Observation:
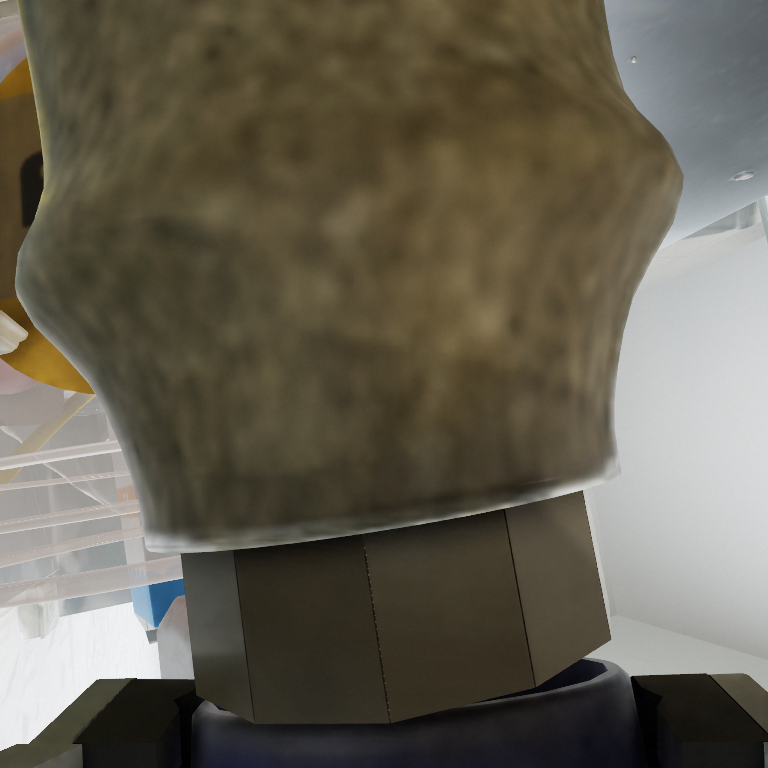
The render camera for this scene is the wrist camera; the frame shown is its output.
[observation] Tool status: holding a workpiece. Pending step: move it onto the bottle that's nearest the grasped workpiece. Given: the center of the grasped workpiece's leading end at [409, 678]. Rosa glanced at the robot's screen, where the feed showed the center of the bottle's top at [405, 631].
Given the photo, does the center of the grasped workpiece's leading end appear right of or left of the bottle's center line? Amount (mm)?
left, 0.4 mm

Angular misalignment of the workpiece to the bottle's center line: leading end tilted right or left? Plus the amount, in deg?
right, 4°

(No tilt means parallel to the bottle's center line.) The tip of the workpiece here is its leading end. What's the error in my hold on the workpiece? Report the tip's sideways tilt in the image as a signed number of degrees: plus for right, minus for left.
4°

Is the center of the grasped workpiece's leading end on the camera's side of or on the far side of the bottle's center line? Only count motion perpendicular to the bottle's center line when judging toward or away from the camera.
far side

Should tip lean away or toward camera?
toward

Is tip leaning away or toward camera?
away

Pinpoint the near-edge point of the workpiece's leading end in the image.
[419, 713]

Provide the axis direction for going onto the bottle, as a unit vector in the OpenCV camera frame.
[-0.15, -0.98, 0.12]

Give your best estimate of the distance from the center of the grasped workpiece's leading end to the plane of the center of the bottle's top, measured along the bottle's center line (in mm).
8.6 mm

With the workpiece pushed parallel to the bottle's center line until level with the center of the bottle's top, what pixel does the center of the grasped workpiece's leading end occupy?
[399, 615]

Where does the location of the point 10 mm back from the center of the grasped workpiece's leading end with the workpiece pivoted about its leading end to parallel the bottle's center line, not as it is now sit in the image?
[421, 755]
